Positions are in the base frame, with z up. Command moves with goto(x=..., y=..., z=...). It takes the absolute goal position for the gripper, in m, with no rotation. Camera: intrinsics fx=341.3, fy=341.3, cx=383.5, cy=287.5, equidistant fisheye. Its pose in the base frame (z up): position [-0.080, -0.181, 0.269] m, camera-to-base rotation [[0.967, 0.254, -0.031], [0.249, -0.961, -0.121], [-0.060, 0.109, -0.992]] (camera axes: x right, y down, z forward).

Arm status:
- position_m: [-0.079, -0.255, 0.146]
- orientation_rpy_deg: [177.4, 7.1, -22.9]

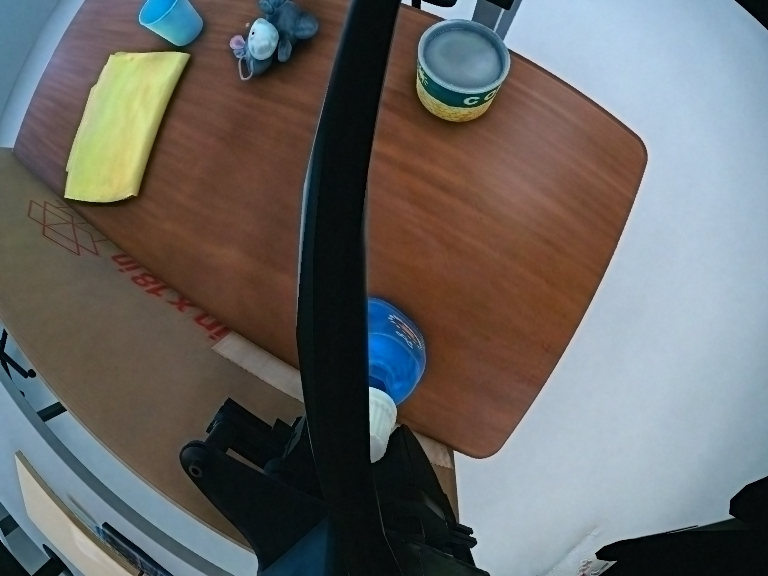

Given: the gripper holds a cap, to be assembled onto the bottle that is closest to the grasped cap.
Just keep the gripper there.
goto(x=-0.079, y=-0.255, z=0.146)
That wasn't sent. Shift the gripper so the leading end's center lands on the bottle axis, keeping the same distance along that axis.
goto(x=-0.079, y=-0.257, z=0.146)
